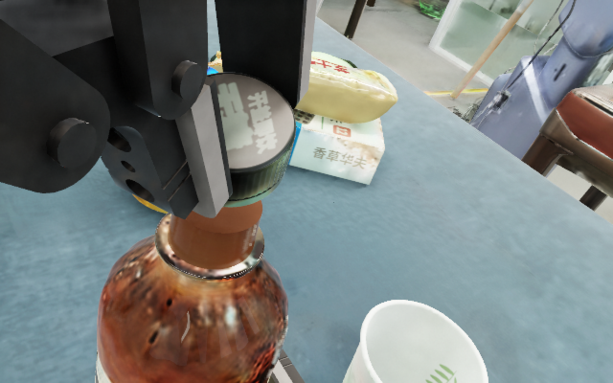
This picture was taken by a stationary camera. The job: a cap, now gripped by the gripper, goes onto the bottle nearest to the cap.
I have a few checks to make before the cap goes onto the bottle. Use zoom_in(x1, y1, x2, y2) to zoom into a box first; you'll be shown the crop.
zoom_in(120, 60, 340, 280)
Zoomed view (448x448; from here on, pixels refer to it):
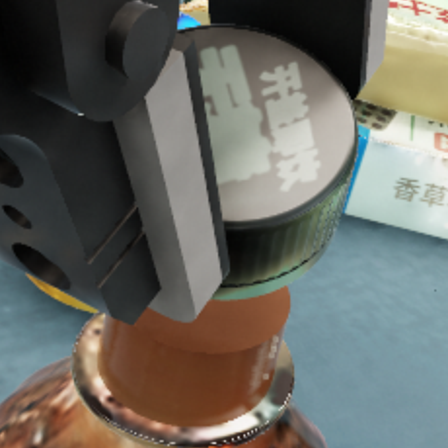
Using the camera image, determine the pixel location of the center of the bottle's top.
(203, 289)
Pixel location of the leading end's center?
(223, 195)
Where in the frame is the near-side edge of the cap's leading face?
(207, 300)
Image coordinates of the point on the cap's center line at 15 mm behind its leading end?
(226, 124)
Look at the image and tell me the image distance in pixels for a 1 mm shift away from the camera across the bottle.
4.7
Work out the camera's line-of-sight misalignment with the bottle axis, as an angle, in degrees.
49.1 degrees
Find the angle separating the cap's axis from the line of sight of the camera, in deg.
33.1 degrees
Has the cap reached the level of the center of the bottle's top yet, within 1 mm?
No
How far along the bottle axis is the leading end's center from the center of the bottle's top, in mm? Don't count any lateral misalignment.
16.5 mm
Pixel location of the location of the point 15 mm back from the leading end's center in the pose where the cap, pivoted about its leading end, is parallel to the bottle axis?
(242, 93)
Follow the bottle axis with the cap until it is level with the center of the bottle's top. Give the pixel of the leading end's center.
(205, 289)
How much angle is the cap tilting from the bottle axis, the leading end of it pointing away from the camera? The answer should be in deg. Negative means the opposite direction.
22.3
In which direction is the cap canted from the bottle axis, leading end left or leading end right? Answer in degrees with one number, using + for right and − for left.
4.4
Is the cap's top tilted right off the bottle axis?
No
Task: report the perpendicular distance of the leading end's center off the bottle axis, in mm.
0.3 mm
